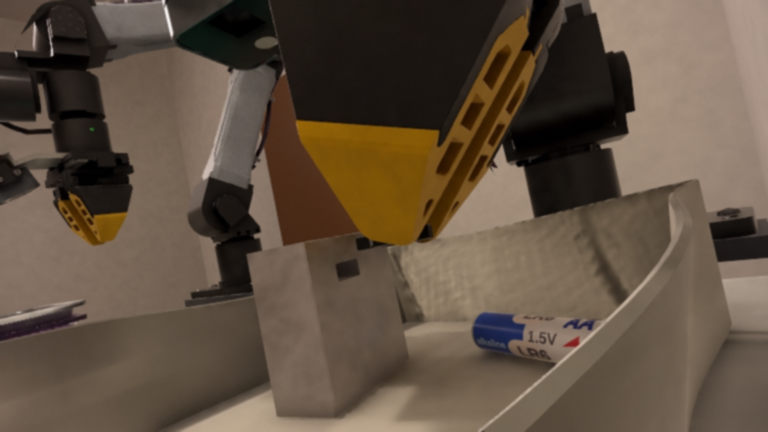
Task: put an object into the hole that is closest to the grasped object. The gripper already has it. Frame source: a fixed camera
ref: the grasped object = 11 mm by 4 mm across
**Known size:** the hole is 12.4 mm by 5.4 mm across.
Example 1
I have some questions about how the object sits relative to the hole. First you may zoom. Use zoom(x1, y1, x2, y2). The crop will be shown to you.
zoom(290, 160, 470, 340)
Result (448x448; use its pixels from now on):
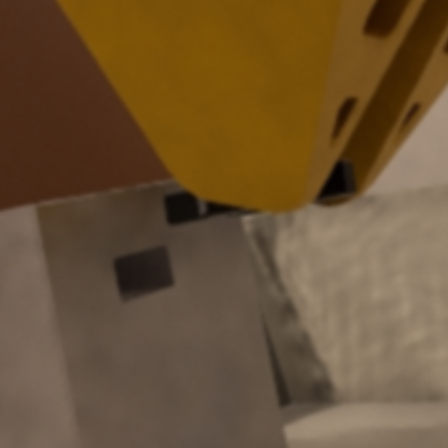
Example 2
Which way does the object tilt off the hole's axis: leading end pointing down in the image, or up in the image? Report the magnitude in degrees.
0°
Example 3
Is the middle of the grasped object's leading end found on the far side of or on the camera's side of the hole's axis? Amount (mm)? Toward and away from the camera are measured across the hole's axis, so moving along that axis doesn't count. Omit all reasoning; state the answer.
0.5 mm to the far side
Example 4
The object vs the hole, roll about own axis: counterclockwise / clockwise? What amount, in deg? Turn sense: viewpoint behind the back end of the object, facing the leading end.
6° clockwise
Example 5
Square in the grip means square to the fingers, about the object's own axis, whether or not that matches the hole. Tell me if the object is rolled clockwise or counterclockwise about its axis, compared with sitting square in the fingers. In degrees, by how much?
6° clockwise
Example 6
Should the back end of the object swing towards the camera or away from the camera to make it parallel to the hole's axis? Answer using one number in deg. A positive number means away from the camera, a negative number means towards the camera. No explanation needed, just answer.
-1
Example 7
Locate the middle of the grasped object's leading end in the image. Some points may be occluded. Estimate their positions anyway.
[171, 209]
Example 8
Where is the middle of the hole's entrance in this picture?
[144, 272]
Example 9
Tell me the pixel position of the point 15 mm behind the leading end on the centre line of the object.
[279, 189]
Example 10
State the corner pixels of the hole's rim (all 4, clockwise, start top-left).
[112, 259], [166, 244], [174, 285], [121, 303]
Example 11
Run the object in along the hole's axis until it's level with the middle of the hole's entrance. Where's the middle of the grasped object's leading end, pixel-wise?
[137, 216]
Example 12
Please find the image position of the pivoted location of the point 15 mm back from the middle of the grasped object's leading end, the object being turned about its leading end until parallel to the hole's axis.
[278, 189]
